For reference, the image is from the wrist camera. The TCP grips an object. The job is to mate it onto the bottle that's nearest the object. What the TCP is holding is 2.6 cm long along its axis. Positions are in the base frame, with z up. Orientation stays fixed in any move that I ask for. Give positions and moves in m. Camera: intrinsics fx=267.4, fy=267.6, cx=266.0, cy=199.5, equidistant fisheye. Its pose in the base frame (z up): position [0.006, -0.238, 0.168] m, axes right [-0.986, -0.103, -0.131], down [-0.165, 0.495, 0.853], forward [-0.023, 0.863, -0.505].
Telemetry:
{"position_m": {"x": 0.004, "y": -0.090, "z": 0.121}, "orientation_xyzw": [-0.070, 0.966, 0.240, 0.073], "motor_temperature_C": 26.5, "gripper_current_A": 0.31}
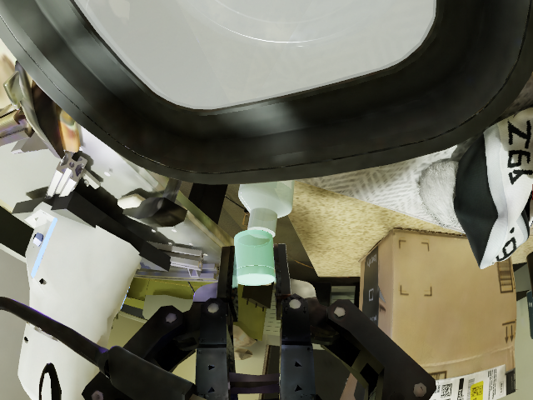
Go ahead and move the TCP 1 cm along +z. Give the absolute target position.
{"x": 0.004, "y": -0.090, "z": 0.131}
